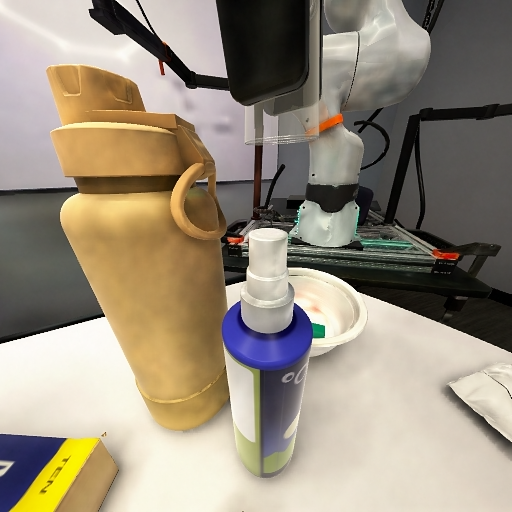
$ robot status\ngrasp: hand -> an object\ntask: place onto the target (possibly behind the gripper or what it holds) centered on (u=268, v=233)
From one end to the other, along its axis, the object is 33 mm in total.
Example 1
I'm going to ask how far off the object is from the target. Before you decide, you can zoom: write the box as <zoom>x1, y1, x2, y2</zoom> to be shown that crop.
<zoom>170, 100, 370, 300</zoom>
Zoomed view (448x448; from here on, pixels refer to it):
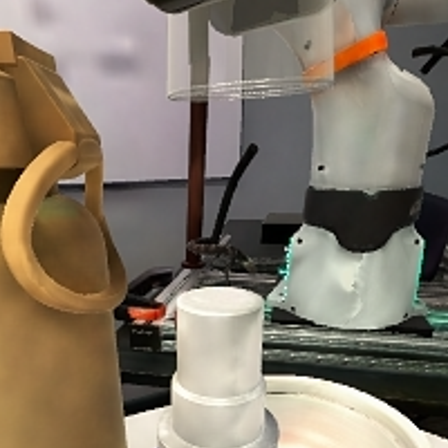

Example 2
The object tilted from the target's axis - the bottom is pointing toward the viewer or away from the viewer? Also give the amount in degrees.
away, 4°

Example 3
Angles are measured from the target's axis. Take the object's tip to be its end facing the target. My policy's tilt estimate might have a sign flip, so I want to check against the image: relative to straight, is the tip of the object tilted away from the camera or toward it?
The tip is tilted away from the camera.

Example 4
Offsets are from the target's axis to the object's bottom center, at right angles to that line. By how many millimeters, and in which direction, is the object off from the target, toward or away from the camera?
2.7 mm away from the camera

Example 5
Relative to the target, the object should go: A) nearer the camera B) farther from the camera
A

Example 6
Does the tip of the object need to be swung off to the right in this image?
No.
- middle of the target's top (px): (220, 298)
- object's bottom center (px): (248, 94)
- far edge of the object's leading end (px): (246, 98)
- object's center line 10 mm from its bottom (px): (248, 19)
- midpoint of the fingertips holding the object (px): (253, 4)
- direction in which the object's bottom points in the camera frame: [0.06, 0.87, 0.48]
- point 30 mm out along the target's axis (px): (222, 127)
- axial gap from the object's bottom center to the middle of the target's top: 34.8 mm
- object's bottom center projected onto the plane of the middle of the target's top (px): (241, 294)
